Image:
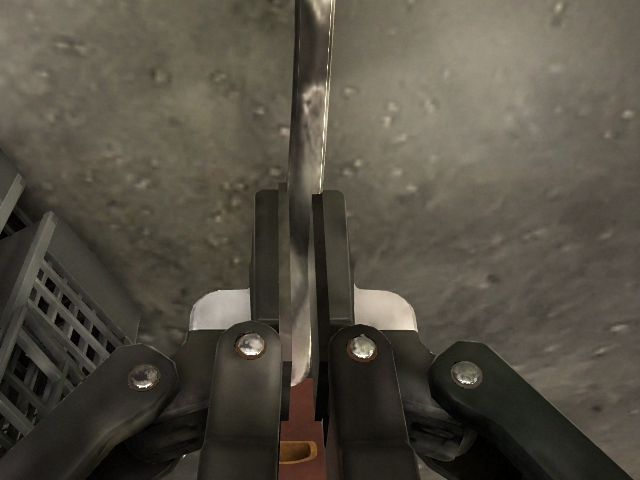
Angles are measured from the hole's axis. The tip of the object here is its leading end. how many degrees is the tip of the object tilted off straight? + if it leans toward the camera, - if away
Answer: -12°
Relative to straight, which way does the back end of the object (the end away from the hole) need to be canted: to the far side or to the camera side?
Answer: Far side
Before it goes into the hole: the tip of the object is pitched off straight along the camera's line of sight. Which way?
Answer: Away from the lens
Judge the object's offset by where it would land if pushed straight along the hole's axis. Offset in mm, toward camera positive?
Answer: -1.6 mm
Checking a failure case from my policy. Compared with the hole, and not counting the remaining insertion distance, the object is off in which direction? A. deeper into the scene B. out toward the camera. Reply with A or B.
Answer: A
